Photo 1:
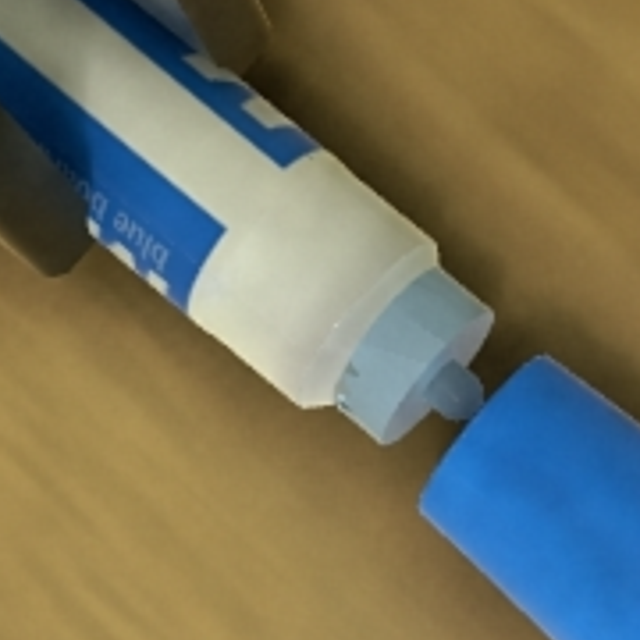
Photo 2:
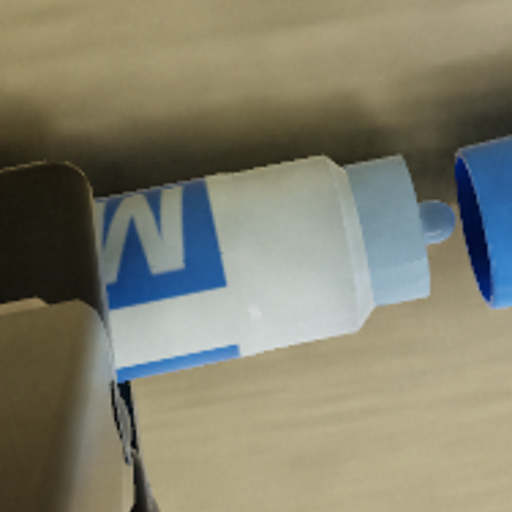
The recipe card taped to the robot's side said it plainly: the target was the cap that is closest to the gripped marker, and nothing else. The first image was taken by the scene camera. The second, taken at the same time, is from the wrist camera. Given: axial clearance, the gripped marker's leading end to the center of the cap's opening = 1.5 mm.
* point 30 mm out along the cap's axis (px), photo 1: (197, 195)
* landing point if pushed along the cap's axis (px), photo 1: (492, 423)
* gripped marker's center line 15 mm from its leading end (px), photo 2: (300, 248)
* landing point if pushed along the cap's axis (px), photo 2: (470, 213)
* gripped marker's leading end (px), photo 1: (477, 411)
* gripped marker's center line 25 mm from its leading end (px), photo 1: (241, 214)
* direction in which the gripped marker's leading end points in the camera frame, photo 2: [0.98, -0.20, 0.04]
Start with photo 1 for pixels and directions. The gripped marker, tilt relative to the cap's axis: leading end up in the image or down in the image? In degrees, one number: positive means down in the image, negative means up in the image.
0
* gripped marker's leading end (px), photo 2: (455, 217)
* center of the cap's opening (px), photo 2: (474, 229)
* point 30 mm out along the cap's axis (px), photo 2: (165, 294)
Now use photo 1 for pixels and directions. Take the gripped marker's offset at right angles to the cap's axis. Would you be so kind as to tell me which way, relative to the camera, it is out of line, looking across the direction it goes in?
Away from the camera
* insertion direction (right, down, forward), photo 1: [0.76, 0.64, -0.13]
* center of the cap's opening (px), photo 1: (481, 432)
